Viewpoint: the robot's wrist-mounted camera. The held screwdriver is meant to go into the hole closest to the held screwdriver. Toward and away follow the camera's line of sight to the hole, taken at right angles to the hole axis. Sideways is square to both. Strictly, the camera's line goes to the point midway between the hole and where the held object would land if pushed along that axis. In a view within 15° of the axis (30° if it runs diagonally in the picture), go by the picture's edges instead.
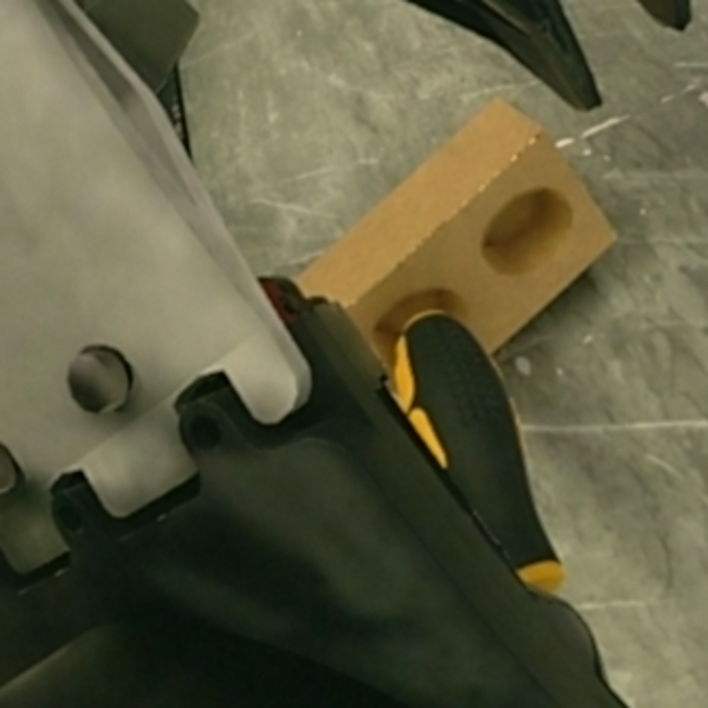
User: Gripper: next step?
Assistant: Tilt the held screwdriver's back end 8° right and 3° closer to the camera, pivoting on its leading end. Move the held screwdriver 2 mm farther from the camera. Then push it straight in.
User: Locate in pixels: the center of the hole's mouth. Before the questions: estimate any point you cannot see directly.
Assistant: (420, 329)
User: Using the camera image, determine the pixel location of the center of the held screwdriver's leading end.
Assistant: (426, 327)
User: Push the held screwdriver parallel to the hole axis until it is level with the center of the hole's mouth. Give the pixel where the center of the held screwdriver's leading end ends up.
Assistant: (423, 322)
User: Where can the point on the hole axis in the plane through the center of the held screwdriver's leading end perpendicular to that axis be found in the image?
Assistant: (423, 334)
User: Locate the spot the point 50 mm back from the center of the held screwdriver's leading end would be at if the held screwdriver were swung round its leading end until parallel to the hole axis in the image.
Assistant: (489, 425)
